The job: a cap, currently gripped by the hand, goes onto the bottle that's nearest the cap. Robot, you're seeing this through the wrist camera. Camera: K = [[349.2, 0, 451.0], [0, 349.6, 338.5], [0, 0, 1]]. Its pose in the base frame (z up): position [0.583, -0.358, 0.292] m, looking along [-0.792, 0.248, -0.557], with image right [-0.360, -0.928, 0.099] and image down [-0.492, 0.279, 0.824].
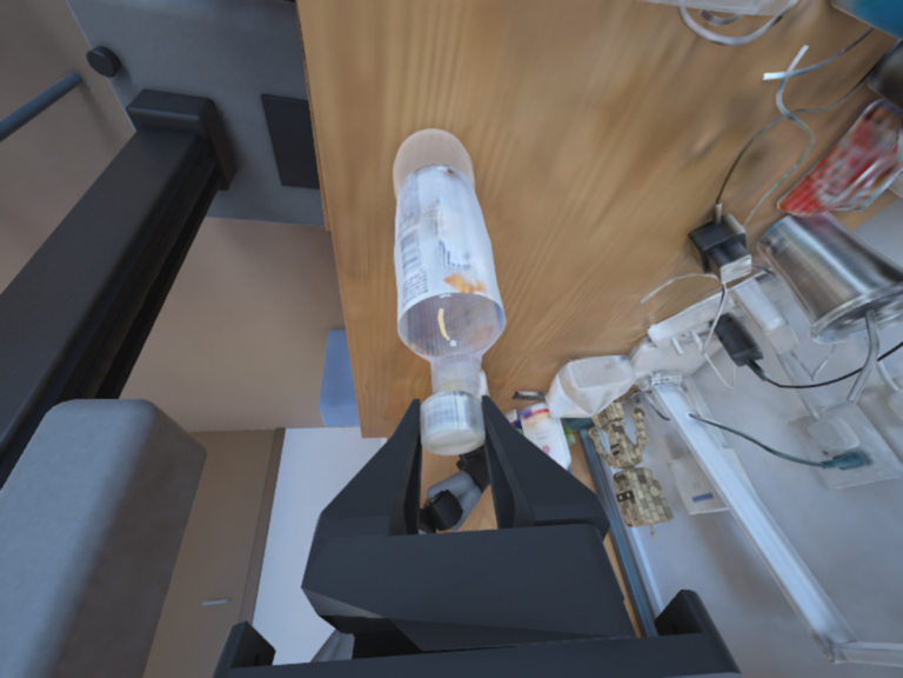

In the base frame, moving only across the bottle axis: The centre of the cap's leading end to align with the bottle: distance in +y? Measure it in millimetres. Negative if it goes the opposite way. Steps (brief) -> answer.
Move right ≈ 4.2 mm, along [-0.31, -0.95, 0.00]
Move away from the camera ≈ -0.5 mm, along [-0.95, 0.31, 0.00]
y: 4.2 × -0.95 + -0.5 × 0.31 = -4.1 mm
Answer: -4.1

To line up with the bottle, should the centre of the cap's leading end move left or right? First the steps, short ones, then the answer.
Leading end at [450, 405], bottle at [457, 391]
Gap along the axis ≈ 6.6 mm
Pushed straight on, it lands at [448, 392]
Its miss has a component of 8.7 px left
Scale that way ≈ 2.06 px/mm
Offset = 8.7 / 2.06 = 4.2 mm
Answer: right

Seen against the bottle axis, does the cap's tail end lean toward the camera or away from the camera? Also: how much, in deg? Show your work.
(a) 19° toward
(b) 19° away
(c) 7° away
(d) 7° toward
Leading end at [450, 405]
10 mm back along its center line: [452, 424]
If it were straight, that would be at [452, 425]
The difference has a component of 1.0 px toward the camera
At about 0.77 px/mm, that's 1.0 / 0.77 = 1.3 mm
Its tail end leans asin(1.3 / 10) = 7° that way, so its leading end points away from the camera
Answer: d

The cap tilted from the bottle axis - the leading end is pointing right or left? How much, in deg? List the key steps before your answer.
Leading end at [450, 405]
10 mm back along its center line: [452, 424]
If it were straight, that would be at [452, 425]
The difference has a component of 0.1 px left
At about 2.18 px/mm, that's 0.1 / 2.18 = 0.0 mm
Its tail end leans asin(0.0 / 10) = 0° that way
Answer: 0°

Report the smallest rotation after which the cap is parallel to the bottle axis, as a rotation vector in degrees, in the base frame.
[-2, -7, 0]

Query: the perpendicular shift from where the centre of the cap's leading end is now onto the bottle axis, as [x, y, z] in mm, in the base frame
[-0.8, -4.2, 0.0]
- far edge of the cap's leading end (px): [452, 418]
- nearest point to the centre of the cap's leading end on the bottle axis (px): [459, 403]
